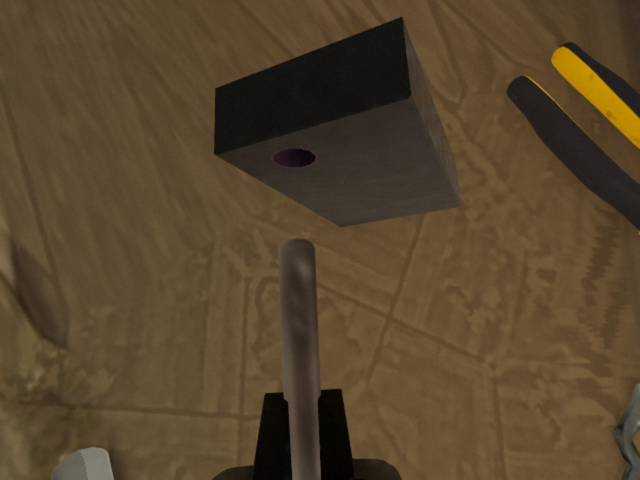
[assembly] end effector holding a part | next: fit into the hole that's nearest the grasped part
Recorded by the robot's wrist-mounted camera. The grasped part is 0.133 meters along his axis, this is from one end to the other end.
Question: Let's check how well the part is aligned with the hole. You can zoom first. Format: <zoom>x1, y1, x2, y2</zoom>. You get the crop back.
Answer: <zoom>180, 130, 460, 410</zoom>
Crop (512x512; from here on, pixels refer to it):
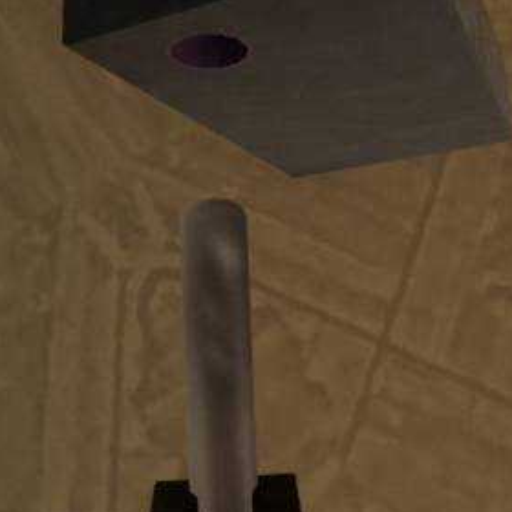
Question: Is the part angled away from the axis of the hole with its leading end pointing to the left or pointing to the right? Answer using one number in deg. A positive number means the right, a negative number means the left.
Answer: -1
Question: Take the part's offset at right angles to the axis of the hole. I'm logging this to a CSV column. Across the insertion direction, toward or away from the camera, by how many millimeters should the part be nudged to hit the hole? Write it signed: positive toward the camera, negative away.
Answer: 2.4
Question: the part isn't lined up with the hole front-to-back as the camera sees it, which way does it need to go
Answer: forward, toward the camera
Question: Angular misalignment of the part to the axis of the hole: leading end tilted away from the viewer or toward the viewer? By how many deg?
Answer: 12° toward
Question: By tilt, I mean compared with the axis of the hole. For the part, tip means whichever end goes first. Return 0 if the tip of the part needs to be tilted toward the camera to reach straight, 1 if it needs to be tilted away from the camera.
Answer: 1
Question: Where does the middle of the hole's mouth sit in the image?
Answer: (209, 52)
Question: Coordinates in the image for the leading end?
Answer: (211, 197)
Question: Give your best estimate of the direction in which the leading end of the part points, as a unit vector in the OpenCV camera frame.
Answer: [-0.05, -1.00, 0.03]
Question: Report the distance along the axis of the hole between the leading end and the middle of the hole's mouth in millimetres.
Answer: 27.0 mm
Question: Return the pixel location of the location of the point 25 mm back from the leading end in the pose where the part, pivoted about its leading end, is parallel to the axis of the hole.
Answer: (216, 340)
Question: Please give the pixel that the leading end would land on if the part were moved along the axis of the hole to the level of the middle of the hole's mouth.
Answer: (207, 58)
